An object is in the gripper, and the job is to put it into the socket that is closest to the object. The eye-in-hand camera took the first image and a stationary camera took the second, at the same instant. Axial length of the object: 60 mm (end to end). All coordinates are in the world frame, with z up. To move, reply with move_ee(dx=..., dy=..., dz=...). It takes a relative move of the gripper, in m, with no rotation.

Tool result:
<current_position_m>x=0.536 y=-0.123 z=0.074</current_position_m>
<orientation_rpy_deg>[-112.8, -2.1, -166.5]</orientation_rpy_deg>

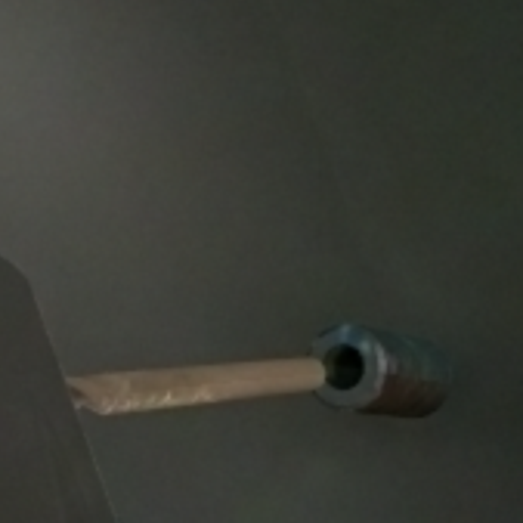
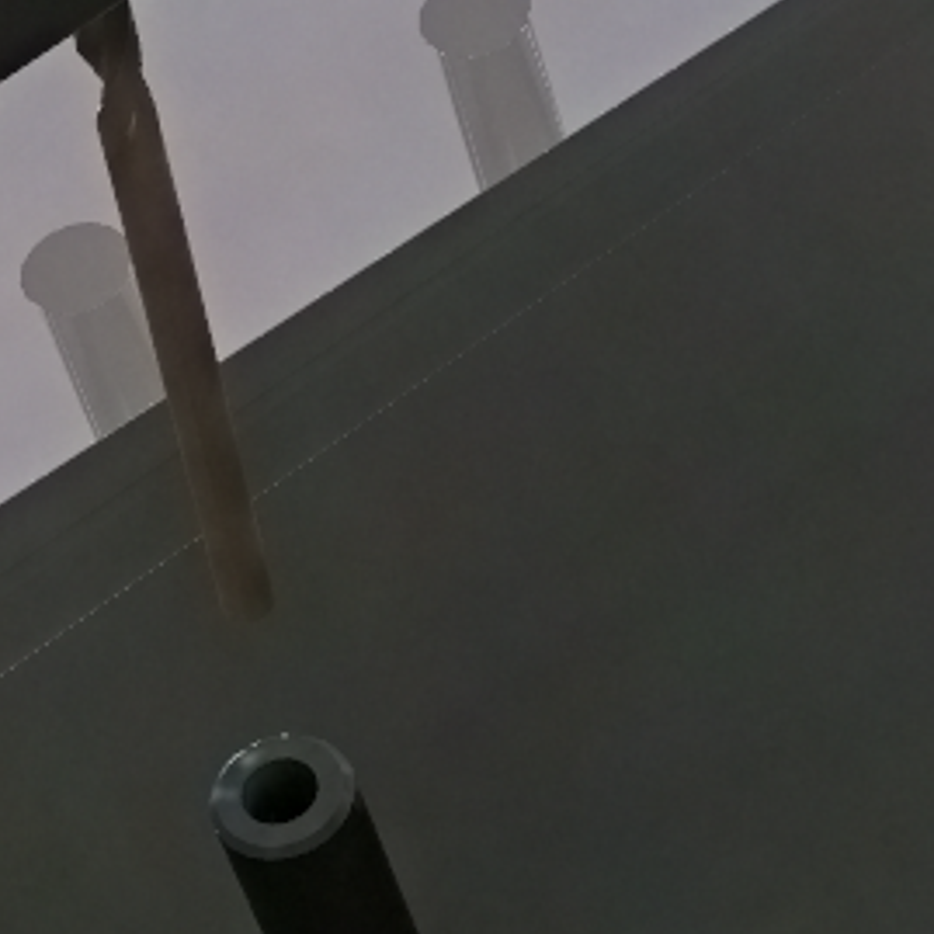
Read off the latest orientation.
[-112.8, -2.1, -166.5]

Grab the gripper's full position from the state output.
x=0.536 y=-0.123 z=0.074

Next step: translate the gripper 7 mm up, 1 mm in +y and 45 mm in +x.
move_ee(dx=0.045, dy=0.001, dz=0.007)
